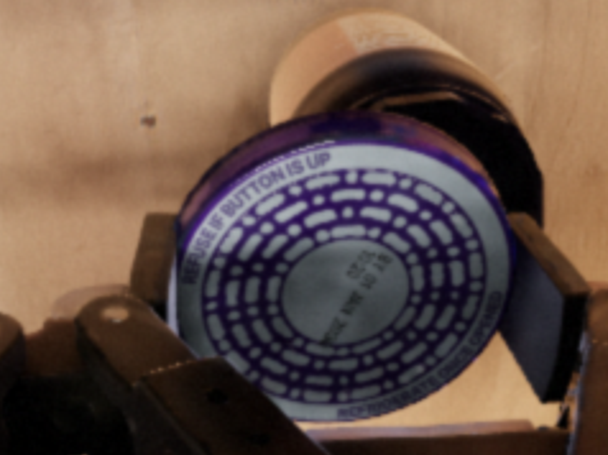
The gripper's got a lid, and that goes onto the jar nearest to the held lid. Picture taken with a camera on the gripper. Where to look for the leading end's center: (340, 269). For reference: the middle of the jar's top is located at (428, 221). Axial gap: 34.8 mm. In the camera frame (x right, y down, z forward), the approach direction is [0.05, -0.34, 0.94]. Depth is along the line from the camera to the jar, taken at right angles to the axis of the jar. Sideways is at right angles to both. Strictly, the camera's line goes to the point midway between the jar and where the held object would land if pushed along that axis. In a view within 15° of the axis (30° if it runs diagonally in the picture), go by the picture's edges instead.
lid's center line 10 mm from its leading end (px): (347, 299)
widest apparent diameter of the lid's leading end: 344 px
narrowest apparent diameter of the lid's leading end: 283 px
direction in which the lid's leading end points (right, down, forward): [-0.01, -0.48, 0.88]
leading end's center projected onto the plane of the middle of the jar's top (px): (326, 205)
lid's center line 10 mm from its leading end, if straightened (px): (345, 292)
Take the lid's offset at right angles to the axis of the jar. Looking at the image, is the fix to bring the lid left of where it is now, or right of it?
The fix is to bring it right.
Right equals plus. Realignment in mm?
21.1 mm
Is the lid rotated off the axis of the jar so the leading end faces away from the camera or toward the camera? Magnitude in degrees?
toward, 9.3 degrees
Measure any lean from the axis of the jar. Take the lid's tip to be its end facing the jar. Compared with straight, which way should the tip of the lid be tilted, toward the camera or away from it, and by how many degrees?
Away from the camera, 9.3°
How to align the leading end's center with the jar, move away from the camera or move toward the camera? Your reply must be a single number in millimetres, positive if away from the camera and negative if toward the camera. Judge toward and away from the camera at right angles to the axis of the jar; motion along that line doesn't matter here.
+13.0
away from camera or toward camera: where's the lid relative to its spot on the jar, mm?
toward camera, 13.0 mm
